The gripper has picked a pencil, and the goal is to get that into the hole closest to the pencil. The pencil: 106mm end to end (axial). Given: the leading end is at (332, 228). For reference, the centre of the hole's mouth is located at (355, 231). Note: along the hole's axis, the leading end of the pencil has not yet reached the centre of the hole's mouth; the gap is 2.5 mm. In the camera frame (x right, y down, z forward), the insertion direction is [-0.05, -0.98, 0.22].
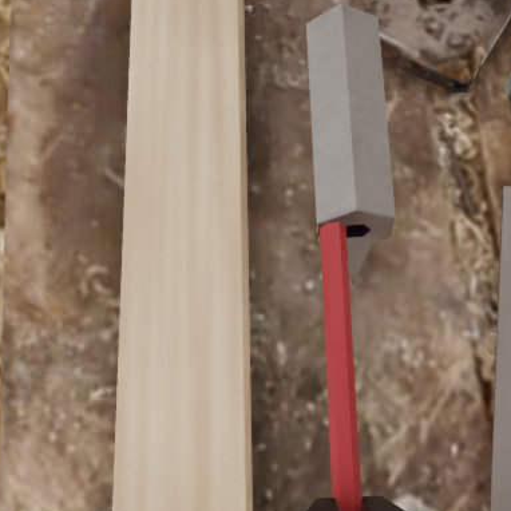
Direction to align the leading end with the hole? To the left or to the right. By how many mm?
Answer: 5.3 mm right
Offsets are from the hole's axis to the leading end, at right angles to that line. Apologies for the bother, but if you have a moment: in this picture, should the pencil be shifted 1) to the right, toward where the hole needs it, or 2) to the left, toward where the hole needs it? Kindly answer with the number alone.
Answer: 1
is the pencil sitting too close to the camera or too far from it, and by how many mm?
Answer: too close to the camera, 7.9 mm
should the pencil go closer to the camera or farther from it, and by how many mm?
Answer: farther from the camera, 7.9 mm
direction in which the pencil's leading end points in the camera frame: [-0.04, -0.97, 0.23]
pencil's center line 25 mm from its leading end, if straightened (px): (339, 332)
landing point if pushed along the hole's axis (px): (332, 218)
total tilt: 1°
